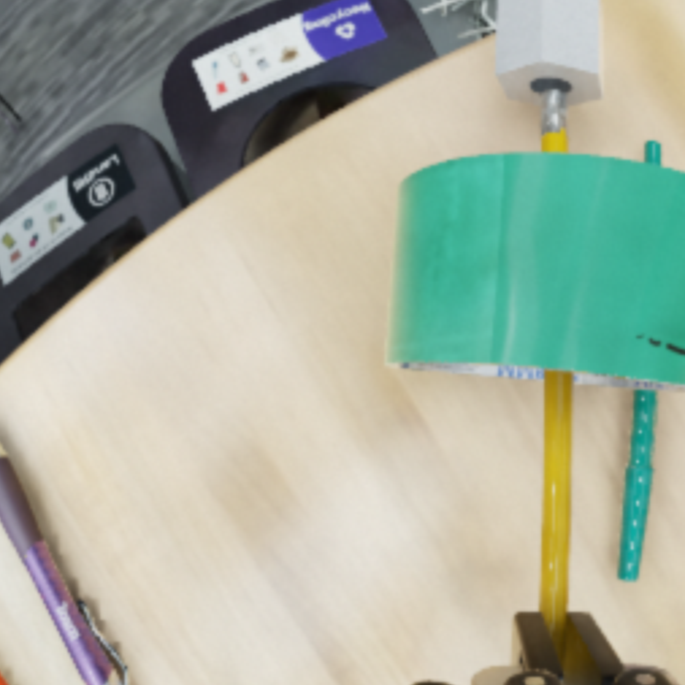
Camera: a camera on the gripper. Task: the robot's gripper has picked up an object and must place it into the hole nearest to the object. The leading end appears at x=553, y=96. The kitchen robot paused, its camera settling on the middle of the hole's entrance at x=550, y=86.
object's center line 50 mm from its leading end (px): x=558, y=250
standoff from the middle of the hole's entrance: 0.36 cm
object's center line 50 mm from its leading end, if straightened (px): x=548, y=257
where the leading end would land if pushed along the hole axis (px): x=553, y=86
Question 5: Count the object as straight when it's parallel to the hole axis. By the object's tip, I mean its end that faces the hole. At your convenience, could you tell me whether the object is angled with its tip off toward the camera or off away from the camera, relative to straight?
Away
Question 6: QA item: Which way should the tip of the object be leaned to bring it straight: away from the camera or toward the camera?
The tip should be leaned 8° toward the camera.
